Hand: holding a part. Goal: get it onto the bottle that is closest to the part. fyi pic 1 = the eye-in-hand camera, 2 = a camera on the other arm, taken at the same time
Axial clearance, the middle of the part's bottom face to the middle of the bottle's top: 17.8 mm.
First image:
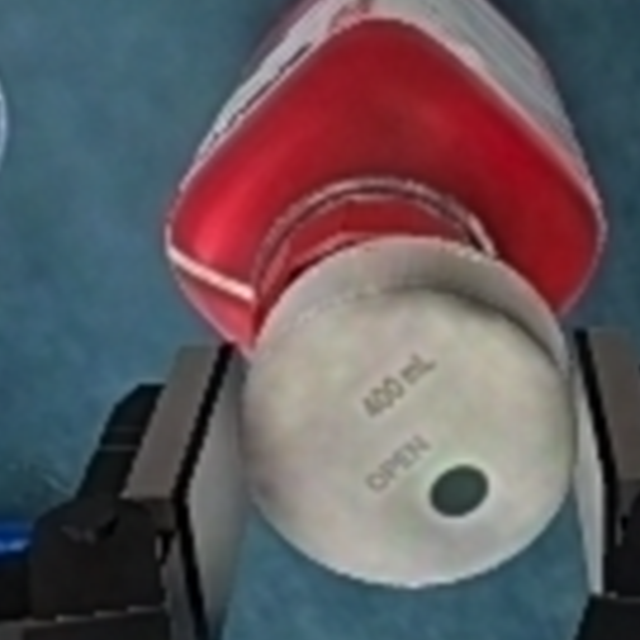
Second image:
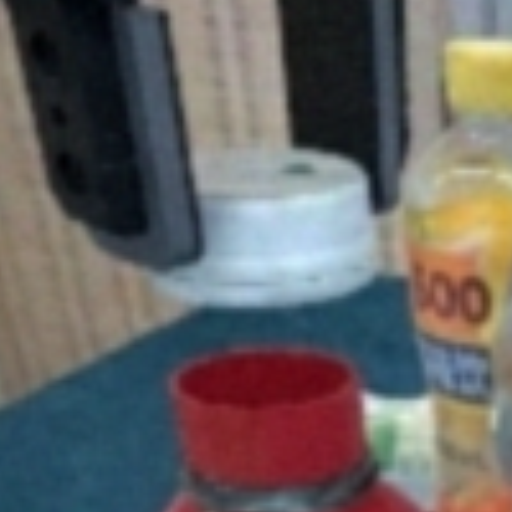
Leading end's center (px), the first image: [411, 384]
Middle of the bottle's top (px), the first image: [374, 347]
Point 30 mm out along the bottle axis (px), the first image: [367, 446]
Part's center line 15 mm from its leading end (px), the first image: [408, 438]
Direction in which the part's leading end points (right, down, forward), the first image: [0.03, -0.23, 0.97]
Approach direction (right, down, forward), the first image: [0.01, -0.23, 0.97]
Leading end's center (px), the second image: [265, 273]
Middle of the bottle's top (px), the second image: [265, 378]
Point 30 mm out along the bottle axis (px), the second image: [240, 209]
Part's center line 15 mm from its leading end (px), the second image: [251, 186]
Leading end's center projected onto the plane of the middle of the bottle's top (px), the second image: [278, 368]
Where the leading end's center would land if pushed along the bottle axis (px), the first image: [412, 329]

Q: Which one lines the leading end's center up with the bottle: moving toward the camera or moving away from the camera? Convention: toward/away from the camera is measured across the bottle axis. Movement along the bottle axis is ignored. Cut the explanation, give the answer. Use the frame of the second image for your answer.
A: Toward

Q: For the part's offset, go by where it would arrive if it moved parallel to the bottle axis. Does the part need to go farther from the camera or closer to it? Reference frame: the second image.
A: Closer to the camera, by 5 mm.

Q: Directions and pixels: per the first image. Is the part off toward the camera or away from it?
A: toward

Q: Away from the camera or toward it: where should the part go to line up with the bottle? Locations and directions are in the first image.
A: Away from it
